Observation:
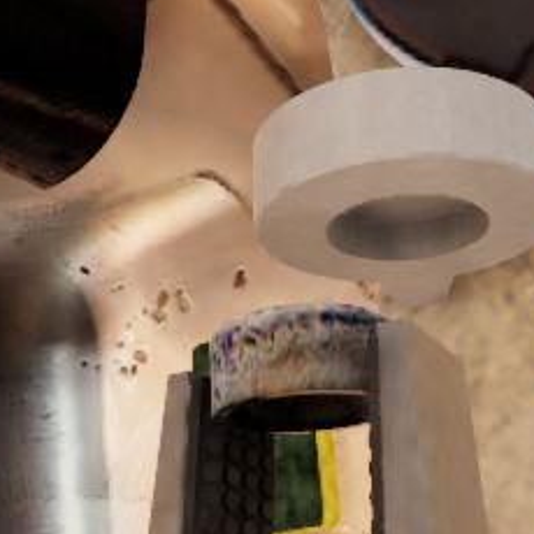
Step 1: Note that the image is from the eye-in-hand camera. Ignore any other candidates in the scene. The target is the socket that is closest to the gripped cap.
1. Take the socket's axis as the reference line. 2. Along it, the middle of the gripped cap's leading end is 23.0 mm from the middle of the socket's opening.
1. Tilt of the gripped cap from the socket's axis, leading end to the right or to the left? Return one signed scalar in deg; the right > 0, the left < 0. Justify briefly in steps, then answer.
Leading end at (303, 329)
10 mm back along its center line: (308, 391)
If it were straight, that would be at (305, 391)
The difference has a component of 2.2 px to the right
At about 6.42 px/mm, that's 2.2 / 6.42 = 0.3 mm
Its tail end leans asin(0.3 / 10) = 2° that way, so its leading end points to the left
Final answer: -2

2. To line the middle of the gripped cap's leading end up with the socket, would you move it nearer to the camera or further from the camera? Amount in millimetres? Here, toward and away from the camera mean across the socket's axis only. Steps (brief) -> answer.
Leading end at (303, 329), socket at (407, 230)
Gap along the axis ≈ 23.0 mm
Pushed straight in, it lands at (299, 199)
Its miss has a component of 36.7 px nearer to the camera
Scale that way ≈ 2.38 px/mm
Offset = 36.7 / 2.38 = 15.4 mm
Final answer: 15.4 mm further

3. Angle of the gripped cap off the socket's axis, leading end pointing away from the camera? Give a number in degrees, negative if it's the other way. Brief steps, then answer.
Leading end at (303, 329)
10 mm back along its center line: (308, 391)
If it were straight, that would be at (305, 391)
The difference has a component of 0.1 px further from the camera
At about 1.46 px/mm, that's 0.1 / 1.46 = 0.1 mm
Its tail end leans asin(0.1 / 10) = 1° that way, so its leading end points nearer to the camera
Final answer: -1

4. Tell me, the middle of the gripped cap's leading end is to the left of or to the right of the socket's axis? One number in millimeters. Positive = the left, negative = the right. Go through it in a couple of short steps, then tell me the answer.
Leading end at (303, 329), socket at (407, 230)
Gap along the axis ≈ 23.0 mm
Pushed straight in, it lands at (299, 199)
Its miss has a component of 105.3 px to the left
Scale that way ≈ 5.61 px/mm
Offset = 105.3 / 5.61 = 18.8 mm
Final answer: 18.8

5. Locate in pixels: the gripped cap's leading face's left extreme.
(211, 338)

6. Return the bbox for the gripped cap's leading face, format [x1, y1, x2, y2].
[210, 300, 394, 353]

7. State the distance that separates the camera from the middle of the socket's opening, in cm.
14.9 cm

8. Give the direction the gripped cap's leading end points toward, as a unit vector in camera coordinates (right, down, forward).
[-0.09, -0.95, 0.29]

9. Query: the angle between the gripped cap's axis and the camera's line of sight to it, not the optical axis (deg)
74
